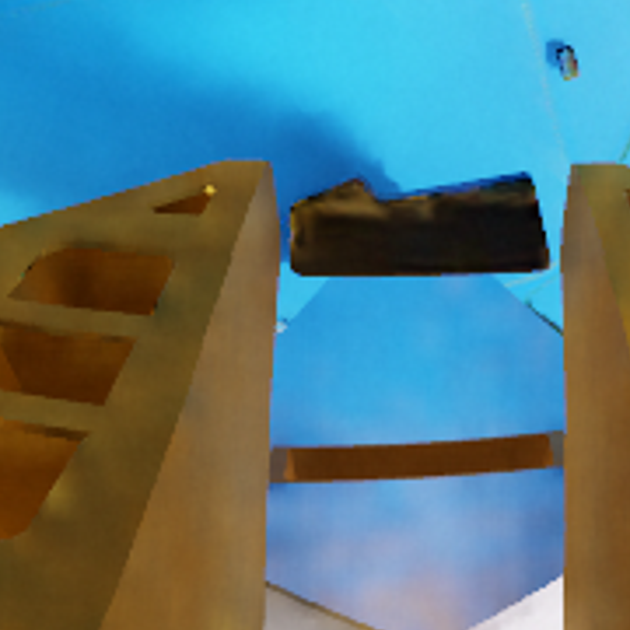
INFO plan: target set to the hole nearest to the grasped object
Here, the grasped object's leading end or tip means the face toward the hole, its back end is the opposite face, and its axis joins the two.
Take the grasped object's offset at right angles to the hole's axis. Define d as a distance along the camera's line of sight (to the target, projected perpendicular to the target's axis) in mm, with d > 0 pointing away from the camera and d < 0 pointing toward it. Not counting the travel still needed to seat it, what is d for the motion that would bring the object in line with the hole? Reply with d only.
-5.0
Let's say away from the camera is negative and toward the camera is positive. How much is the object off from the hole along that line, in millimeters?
-5.0 mm
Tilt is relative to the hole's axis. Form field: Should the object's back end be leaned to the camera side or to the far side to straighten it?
The back end should be leaned 8° to the camera side.
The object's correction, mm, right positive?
-1.3 mm
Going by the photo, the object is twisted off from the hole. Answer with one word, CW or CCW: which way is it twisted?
CW
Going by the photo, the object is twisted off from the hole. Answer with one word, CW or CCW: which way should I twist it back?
CCW
